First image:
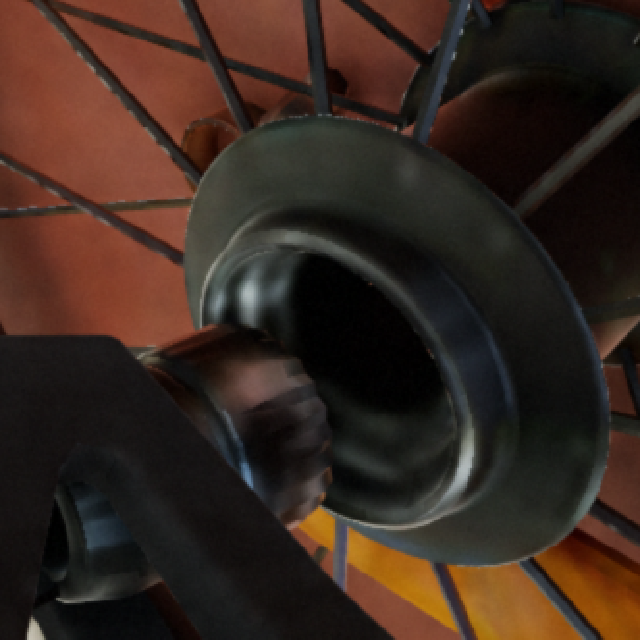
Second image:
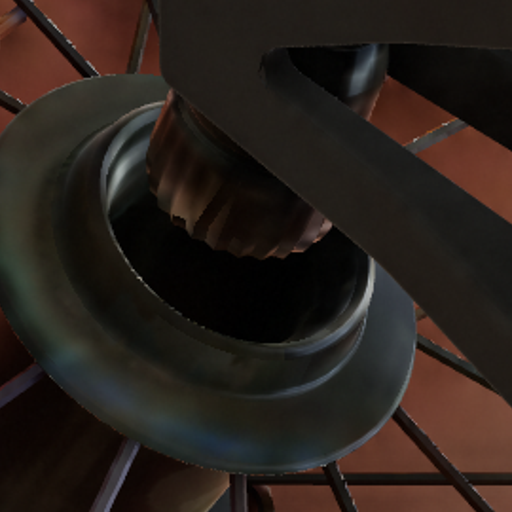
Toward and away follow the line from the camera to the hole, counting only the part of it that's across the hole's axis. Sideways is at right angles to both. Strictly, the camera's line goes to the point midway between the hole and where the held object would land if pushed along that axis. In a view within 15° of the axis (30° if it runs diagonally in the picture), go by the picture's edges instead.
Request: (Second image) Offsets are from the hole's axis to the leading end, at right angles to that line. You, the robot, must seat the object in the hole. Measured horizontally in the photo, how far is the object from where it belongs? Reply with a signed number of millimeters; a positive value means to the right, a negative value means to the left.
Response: -1.9 mm
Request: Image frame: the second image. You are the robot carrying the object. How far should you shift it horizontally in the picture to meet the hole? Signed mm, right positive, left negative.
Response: +1.9 mm
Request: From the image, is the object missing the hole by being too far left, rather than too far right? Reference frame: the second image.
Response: Yes
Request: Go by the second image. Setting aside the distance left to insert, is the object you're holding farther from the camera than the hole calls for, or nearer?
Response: Nearer
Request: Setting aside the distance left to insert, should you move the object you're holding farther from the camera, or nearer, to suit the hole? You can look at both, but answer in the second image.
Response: Farther
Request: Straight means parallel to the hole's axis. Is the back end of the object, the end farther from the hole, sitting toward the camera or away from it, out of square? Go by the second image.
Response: Away from it
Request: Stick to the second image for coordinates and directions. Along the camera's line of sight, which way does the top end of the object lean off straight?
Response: Away from the camera
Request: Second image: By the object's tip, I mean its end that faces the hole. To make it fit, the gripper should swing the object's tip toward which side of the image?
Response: Left
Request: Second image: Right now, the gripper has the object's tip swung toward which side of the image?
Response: Right
